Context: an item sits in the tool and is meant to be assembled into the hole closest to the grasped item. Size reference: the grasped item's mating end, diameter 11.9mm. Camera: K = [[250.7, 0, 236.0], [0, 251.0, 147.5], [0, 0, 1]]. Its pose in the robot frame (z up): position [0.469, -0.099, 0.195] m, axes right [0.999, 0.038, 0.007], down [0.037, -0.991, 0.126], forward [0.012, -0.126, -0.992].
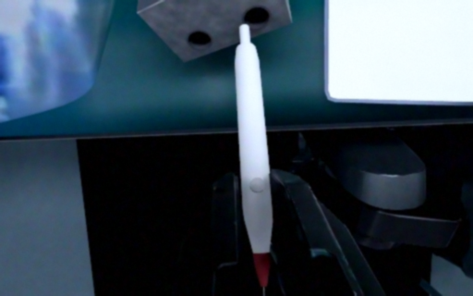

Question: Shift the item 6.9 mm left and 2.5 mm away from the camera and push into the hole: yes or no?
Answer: No. That move goes the wrong way. Move the item 6.9 mm right and 2.5 mm away from the camera. Then slide it straight in.
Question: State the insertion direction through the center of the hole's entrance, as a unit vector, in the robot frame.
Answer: [-0.07, 0.87, -0.48]
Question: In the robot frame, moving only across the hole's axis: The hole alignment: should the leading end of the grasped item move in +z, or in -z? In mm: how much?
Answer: -z, 1.5 mm
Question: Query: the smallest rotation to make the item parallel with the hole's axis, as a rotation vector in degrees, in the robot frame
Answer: [-1, 0, 0]
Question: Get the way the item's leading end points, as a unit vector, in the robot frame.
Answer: [-0.08, 0.88, -0.46]
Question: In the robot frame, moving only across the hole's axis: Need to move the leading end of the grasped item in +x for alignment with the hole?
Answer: Yes
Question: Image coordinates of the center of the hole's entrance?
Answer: (256, 18)
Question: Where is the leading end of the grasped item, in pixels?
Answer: (244, 28)
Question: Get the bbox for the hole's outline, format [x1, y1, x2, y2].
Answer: [243, 7, 269, 28]
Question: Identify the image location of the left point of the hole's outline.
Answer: (244, 20)
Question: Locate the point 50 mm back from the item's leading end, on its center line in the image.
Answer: (250, 113)
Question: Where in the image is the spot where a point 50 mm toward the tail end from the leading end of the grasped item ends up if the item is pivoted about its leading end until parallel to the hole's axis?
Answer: (250, 112)
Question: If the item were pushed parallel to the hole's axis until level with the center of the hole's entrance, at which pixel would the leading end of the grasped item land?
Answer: (243, 16)
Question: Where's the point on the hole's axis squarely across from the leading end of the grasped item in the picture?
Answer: (257, 30)
